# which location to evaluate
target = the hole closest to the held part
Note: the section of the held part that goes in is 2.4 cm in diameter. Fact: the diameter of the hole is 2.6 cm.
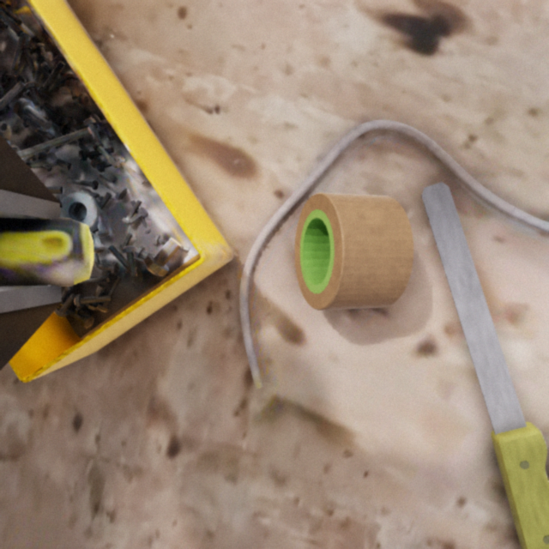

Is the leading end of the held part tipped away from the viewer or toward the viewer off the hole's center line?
Away
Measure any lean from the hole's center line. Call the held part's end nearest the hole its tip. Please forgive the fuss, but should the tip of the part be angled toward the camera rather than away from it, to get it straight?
Yes
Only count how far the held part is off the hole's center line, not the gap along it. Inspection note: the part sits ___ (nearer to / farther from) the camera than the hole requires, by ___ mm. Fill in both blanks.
Farther from, 13.9 mm
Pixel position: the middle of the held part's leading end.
[93, 252]
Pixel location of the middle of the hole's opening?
[315, 251]
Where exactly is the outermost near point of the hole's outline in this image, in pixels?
[330, 251]
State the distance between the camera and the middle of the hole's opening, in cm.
17.0 cm
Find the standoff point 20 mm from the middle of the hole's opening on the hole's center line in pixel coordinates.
[266, 251]
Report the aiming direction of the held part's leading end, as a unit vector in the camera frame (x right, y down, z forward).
[0.91, -0.02, 0.41]
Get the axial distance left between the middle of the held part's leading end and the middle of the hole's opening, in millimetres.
80.4
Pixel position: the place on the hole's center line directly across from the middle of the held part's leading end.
[90, 251]
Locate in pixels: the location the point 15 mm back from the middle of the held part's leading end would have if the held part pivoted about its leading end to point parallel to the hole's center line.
[46, 252]
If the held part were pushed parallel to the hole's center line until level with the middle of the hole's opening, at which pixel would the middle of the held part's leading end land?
[301, 252]
